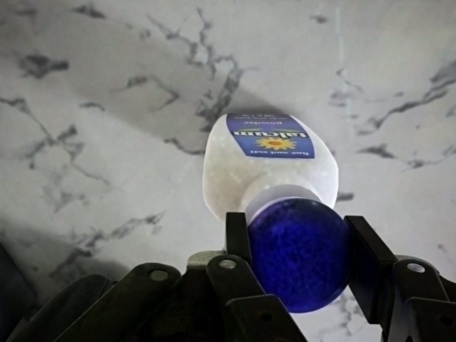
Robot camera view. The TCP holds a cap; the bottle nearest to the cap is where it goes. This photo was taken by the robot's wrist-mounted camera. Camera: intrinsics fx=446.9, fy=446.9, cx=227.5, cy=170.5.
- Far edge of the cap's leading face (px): (311, 299)
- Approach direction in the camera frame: [-0.03, -0.31, 0.95]

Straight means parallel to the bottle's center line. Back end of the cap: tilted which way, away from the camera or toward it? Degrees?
Toward the camera, 18°

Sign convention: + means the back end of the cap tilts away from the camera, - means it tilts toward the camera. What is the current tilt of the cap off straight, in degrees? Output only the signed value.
-18
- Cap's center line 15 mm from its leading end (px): (299, 256)

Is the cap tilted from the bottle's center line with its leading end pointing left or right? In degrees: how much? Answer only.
Left, 7 degrees

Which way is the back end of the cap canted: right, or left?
It's canted right.
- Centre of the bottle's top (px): (284, 224)
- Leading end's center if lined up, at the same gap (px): (292, 248)
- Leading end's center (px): (291, 249)
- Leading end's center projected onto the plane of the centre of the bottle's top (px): (283, 226)
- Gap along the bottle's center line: 21 mm
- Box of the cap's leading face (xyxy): [238, 196, 344, 302]
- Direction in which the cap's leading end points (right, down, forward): [-0.04, 0.02, 1.00]
